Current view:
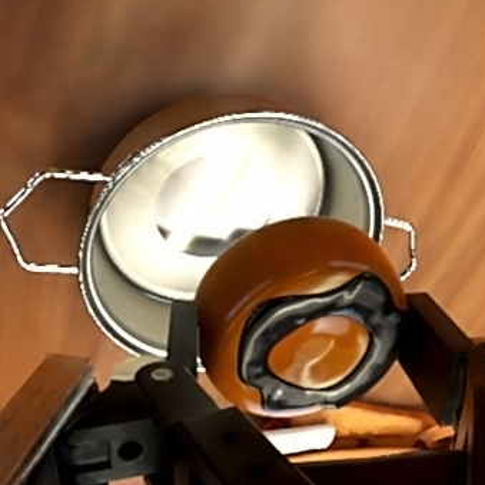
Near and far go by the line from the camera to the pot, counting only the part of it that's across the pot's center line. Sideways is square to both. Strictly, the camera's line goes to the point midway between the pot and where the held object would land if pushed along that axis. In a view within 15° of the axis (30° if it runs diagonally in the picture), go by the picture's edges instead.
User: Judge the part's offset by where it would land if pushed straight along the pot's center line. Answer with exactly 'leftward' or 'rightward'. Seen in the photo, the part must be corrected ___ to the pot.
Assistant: leftward

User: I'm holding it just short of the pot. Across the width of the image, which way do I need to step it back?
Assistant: To the left.

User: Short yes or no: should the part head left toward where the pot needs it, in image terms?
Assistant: Yes

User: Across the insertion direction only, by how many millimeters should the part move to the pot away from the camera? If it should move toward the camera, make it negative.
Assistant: -7.5 mm

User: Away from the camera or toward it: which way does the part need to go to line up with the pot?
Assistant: toward

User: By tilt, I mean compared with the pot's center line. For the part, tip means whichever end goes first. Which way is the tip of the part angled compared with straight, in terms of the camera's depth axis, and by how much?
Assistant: Away from the camera, 3.3°

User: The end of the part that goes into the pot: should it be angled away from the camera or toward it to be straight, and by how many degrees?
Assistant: Toward the camera, 3.3°

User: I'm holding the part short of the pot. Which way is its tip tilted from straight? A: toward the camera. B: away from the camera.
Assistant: B
